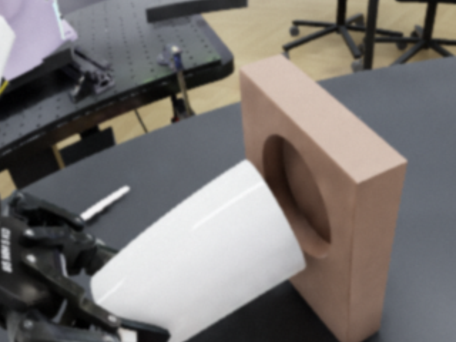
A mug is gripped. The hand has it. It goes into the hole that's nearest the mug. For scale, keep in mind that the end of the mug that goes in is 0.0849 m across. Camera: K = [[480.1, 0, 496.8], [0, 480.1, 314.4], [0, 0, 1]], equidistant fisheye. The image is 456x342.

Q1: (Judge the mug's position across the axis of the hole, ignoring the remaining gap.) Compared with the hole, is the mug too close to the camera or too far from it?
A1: Too far

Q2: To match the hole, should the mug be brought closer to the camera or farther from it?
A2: Closer

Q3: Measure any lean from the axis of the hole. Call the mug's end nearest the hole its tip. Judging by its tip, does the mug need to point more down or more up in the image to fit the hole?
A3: down

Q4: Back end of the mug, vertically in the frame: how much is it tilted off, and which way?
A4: 5°, down

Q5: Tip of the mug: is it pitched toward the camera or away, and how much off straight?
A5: Toward, 10°

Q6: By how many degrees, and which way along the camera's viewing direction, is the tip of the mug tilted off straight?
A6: 10° toward the camera
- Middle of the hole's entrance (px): [293, 198]
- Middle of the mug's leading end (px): [274, 214]
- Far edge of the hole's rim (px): [275, 207]
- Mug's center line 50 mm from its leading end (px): [212, 254]
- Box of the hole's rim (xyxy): [262, 134, 331, 258]
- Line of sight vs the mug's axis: 83°
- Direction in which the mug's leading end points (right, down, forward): [0.74, -0.55, 0.39]
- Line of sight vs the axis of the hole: 70°
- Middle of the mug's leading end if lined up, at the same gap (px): [282, 203]
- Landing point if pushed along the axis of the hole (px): [285, 209]
